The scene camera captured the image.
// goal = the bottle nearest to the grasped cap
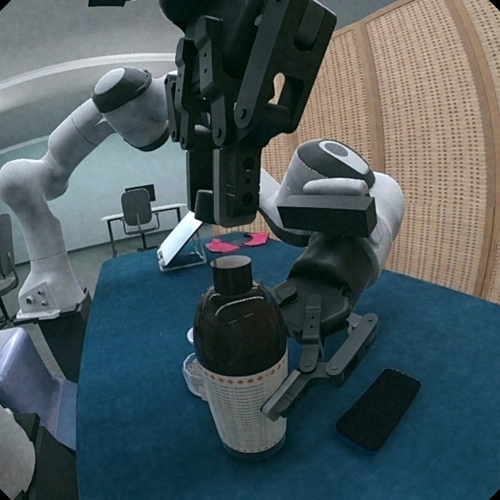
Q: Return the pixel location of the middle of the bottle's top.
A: (230, 261)

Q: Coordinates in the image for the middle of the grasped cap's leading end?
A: (218, 220)

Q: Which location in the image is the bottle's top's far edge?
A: (229, 255)

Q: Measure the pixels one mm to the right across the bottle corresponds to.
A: 1.7

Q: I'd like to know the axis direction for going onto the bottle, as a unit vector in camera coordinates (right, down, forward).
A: [0.09, 0.96, 0.27]

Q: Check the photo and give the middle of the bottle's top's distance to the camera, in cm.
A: 14.1 cm

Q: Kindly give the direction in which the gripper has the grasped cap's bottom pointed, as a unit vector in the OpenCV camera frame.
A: [-0.17, 0.95, 0.27]

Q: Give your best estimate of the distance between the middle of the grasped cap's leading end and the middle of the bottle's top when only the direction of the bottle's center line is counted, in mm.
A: 25

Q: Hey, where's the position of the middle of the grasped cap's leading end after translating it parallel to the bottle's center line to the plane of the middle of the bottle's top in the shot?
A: (223, 262)

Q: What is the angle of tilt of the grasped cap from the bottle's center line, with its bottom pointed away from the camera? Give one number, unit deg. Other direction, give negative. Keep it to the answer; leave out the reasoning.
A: 2.3

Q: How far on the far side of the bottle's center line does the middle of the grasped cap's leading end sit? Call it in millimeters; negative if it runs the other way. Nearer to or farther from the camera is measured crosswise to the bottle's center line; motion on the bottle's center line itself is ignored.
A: 0

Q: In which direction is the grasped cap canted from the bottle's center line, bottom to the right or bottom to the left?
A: Left
